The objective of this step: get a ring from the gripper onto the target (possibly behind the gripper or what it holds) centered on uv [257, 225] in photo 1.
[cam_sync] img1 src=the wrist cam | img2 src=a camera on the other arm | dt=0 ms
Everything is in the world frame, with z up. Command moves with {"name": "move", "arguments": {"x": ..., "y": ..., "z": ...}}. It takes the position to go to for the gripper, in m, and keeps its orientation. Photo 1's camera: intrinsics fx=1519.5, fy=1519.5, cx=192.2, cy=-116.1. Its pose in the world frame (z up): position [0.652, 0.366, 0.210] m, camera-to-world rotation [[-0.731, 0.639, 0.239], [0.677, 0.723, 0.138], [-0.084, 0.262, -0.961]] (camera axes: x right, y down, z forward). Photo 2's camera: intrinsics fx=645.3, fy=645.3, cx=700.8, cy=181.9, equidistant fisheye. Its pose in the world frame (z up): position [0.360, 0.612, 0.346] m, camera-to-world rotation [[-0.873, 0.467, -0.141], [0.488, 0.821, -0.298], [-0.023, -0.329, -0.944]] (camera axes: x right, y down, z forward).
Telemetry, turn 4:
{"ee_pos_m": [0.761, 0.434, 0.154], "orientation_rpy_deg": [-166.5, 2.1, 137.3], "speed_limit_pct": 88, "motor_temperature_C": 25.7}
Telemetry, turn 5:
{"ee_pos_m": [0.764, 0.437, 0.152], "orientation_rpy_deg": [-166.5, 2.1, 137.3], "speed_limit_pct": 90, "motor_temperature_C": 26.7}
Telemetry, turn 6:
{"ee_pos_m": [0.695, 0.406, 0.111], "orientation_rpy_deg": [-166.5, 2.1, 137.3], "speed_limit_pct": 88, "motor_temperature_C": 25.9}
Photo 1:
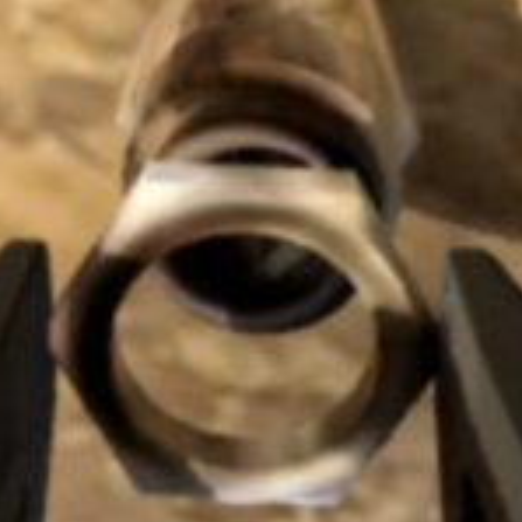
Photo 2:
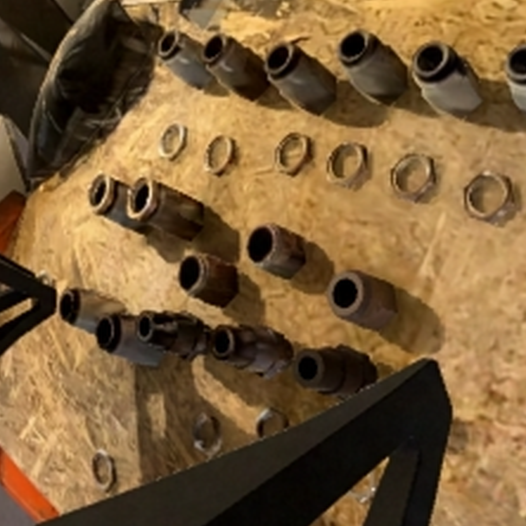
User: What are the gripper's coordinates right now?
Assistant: [0.695, 0.406, 0.111]

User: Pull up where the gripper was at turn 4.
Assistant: [0.761, 0.434, 0.154]

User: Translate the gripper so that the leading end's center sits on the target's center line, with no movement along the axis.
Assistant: {"name": "move", "arguments": {"x": 0.696, "y": 0.407, "z": 0.111}}

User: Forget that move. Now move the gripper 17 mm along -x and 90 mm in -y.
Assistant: {"name": "move", "arguments": {"x": 0.678, "y": 0.316, "z": 0.111}}
